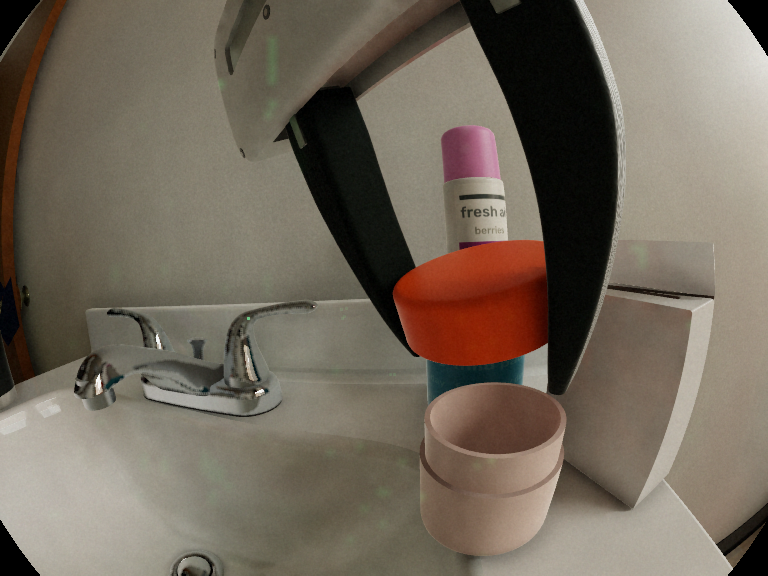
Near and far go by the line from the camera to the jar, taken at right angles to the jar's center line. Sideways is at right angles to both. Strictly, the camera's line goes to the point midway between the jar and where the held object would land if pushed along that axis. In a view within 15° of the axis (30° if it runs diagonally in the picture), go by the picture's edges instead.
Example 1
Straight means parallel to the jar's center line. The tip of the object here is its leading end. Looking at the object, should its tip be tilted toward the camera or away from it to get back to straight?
toward

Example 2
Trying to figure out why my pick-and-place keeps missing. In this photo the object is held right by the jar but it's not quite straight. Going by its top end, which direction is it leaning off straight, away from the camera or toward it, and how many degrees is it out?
Toward the camera, 13°

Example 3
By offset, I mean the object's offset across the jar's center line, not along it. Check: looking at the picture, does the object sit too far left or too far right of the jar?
Too far left

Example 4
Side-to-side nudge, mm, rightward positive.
4.0 mm

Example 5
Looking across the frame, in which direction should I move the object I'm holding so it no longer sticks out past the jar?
To the right.

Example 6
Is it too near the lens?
No

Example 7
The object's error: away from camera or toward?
Away from the camera.

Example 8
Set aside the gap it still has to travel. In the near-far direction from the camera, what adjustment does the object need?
Move it nearer the camera.

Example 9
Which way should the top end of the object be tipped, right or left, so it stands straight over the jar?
It should be tipped right.
